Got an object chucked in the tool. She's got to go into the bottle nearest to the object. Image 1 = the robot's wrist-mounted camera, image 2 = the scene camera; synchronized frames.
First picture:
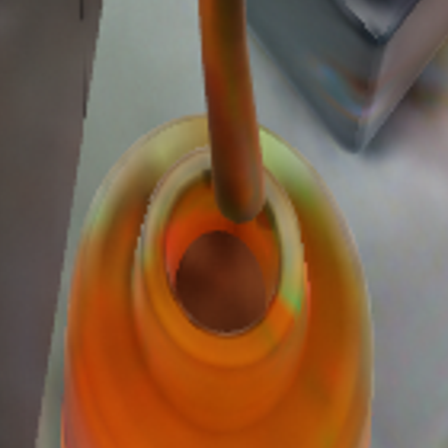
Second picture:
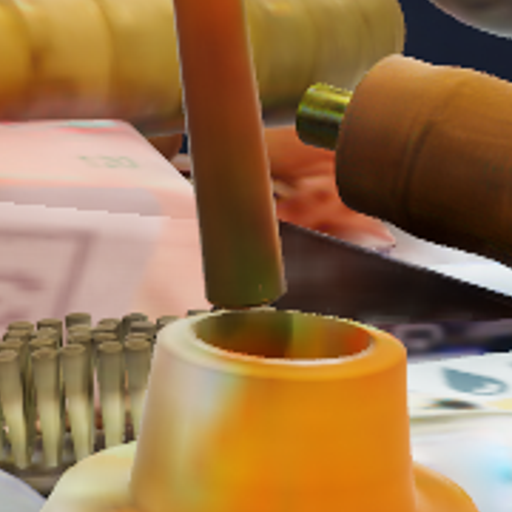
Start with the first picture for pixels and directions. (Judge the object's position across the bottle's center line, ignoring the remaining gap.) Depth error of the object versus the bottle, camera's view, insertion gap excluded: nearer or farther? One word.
farther

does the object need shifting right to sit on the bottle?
no

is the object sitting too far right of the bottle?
yes

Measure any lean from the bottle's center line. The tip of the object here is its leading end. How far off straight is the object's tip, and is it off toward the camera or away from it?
8.1°, toward the camera
